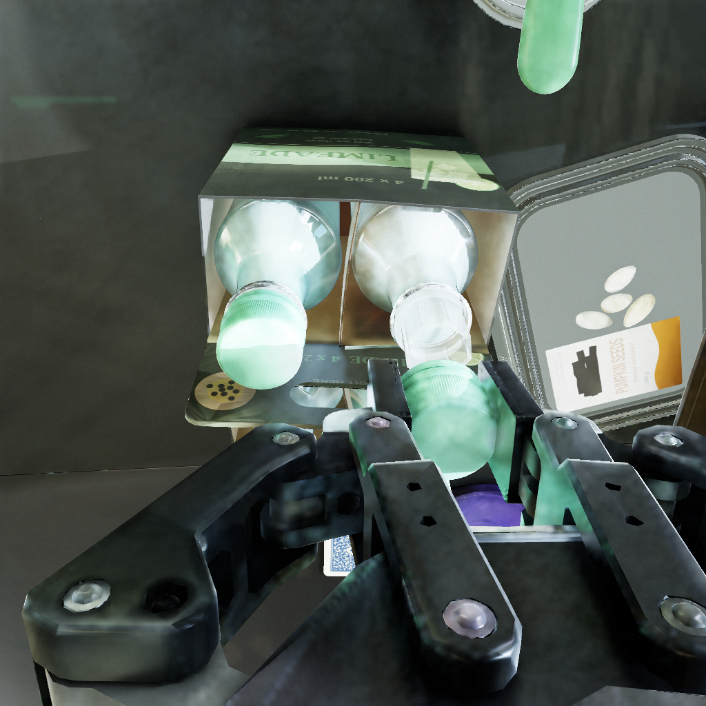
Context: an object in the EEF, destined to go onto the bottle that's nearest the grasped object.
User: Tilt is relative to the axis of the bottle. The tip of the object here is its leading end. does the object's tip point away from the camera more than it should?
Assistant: yes

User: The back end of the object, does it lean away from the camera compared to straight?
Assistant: No
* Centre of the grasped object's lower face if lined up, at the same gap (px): (449, 395)
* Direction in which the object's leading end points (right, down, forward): [-0.03, -0.50, 0.86]
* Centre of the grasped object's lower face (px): (437, 398)
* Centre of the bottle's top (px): (438, 351)
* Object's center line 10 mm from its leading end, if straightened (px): (442, 422)
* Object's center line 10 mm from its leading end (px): (442, 421)
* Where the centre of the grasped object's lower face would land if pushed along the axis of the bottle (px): (427, 355)

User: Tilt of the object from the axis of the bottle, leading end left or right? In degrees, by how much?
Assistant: 1 degree left
